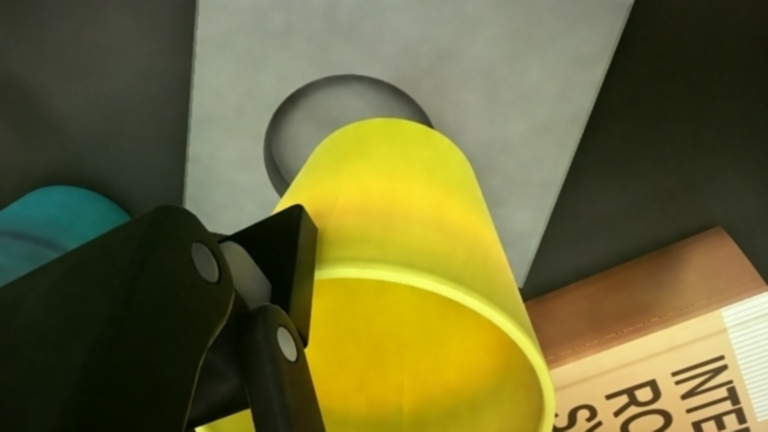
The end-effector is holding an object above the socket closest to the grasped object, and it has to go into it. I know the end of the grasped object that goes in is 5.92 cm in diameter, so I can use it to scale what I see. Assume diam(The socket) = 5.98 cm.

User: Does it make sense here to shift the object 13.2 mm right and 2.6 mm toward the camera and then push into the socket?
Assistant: Not yet. That move goes the wrong way. Tilt the object's tail end 3° right and 4° toward the camera, pivoting on its leading end. Move the object 13.2 mm left and 2.6 mm toward the camera. Then guide it straight in.

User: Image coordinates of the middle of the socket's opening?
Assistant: [351, 158]

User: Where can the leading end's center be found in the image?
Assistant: [389, 194]

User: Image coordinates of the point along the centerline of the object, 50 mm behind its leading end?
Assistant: [376, 298]

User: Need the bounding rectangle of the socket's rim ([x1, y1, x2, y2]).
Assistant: [263, 74, 439, 231]

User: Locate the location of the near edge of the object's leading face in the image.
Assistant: [395, 114]

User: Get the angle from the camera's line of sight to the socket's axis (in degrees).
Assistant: 25°

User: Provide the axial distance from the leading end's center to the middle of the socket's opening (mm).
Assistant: 19.0 mm

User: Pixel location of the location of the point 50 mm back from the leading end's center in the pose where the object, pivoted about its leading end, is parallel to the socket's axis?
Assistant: [388, 287]

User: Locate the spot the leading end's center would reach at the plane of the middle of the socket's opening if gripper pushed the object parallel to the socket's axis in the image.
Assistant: [389, 167]
